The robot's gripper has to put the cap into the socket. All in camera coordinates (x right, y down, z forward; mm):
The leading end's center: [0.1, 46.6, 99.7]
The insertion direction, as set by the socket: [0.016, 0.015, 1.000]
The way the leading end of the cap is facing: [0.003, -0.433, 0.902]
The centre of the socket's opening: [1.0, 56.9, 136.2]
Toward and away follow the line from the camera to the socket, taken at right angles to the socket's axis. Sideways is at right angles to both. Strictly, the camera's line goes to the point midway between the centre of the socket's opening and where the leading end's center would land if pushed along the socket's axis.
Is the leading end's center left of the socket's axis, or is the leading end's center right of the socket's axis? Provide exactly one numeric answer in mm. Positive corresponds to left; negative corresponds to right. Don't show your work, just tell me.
1
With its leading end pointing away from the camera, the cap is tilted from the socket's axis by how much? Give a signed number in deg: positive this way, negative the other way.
-26.5
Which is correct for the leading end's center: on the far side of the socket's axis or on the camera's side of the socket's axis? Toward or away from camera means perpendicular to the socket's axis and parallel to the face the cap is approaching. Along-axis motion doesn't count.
Camera's side
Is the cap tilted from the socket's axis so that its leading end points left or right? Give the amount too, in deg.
1.4° left
